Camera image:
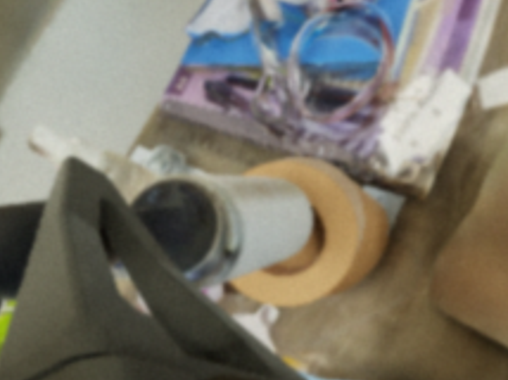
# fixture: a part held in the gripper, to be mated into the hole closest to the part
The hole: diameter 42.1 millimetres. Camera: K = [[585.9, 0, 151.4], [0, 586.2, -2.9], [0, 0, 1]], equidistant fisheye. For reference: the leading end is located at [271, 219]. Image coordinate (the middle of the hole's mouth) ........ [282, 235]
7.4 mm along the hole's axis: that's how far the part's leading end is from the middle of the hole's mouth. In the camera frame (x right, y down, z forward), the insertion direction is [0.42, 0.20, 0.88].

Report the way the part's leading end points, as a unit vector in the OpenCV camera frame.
[0.48, 0.29, 0.83]

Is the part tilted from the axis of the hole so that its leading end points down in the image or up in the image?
down

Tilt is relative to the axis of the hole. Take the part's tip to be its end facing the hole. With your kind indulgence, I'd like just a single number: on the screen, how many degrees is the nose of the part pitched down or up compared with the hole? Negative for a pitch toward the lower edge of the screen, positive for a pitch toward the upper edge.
-6°

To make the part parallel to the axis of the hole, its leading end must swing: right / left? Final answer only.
left

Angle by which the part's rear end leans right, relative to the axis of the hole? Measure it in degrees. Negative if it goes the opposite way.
-4

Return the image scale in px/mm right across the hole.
2.0

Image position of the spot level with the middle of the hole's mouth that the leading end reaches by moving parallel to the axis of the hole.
[275, 217]

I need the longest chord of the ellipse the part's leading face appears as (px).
84 px

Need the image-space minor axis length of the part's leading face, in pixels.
82 px

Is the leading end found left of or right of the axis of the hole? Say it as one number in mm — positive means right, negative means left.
-3.8

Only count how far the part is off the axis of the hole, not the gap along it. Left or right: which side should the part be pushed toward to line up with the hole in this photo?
right

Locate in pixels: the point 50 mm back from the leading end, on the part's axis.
[234, 225]

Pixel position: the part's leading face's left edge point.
[231, 218]

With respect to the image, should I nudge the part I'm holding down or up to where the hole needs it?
down

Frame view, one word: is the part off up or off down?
up
